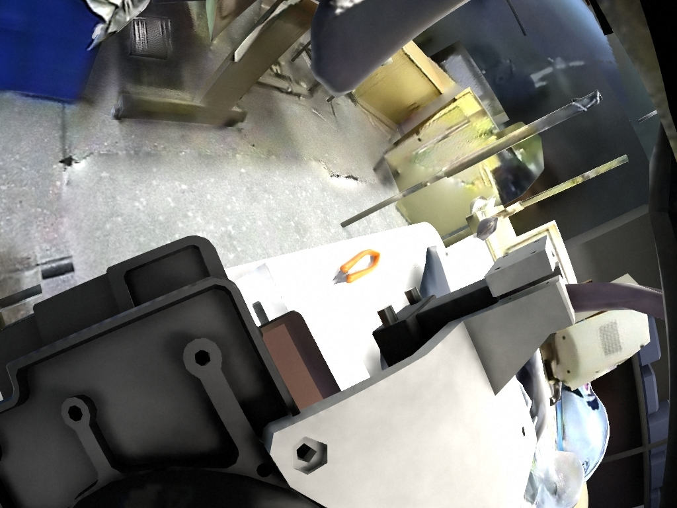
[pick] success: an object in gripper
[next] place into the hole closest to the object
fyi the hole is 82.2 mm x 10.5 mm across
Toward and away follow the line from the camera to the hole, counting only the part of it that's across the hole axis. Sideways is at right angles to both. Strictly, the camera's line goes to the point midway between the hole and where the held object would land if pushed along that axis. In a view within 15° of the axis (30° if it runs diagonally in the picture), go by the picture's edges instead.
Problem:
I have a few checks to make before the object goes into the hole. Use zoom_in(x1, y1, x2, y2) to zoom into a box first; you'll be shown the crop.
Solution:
zoom_in(220, 200, 470, 450)
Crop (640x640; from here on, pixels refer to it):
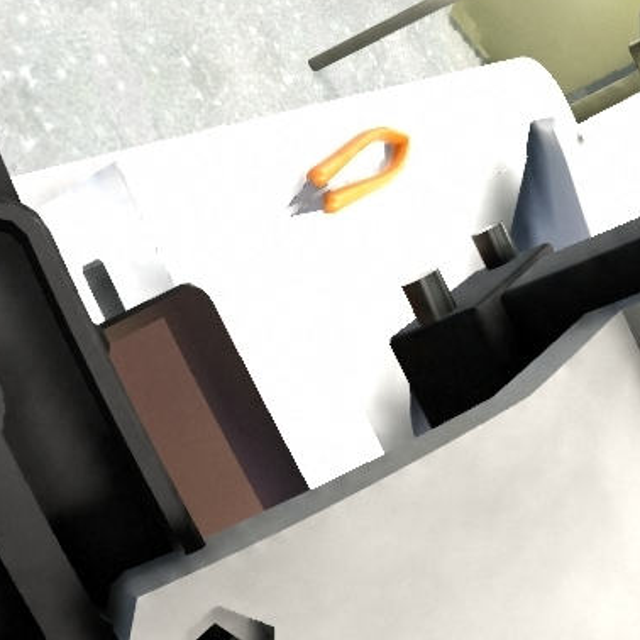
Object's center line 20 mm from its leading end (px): (223, 455)
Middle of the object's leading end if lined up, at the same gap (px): (151, 396)
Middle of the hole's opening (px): (154, 394)
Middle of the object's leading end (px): (262, 421)
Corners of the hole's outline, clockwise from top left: (79, 267), (100, 256), (232, 518), (208, 521)
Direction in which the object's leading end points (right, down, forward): [0.42, -0.12, 0.90]
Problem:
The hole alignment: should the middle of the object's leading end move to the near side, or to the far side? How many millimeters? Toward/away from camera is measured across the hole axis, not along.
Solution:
31.1 mm to the far side
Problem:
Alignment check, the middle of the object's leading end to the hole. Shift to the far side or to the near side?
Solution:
Far side
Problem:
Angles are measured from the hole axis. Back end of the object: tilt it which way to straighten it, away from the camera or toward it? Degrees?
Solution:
Away from the camera, 10°
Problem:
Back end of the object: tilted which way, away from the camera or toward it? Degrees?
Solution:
Toward the camera, 10°
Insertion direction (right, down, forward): [0.54, -0.21, 0.82]
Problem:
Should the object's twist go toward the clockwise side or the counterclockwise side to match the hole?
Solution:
clockwise
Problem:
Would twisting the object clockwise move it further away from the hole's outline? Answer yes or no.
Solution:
No
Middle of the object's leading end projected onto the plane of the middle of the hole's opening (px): (265, 419)
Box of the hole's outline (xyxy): [79, 256, 232, 521]
